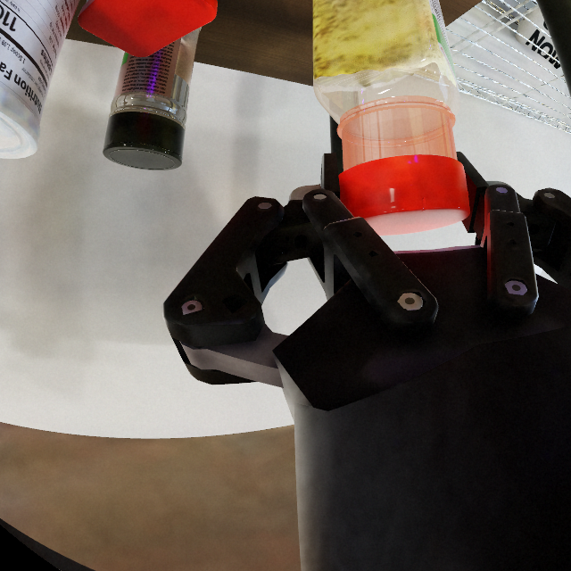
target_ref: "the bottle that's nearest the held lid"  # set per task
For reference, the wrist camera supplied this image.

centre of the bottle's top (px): [396, 130]
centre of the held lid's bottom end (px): [399, 178]
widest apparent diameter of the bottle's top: 119 px
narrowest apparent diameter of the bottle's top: 42 px
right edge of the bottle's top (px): [456, 124]
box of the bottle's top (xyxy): [337, 105, 455, 148]
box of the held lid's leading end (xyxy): [335, 153, 463, 196]
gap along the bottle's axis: 21.0 mm
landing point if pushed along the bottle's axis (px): [395, 132]
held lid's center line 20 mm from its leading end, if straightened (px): [403, 225]
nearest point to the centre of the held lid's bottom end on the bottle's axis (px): [401, 177]
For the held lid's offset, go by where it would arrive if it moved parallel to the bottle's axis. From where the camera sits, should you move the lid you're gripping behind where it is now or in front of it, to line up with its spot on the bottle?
In front
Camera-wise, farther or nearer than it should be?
Farther
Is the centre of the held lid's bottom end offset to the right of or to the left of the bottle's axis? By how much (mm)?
left, 0.8 mm
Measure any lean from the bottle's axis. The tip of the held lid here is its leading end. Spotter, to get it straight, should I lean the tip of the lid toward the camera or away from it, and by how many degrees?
Toward the camera, 4.7°
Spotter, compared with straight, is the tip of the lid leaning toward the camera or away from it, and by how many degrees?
Away from the camera, 4.7°
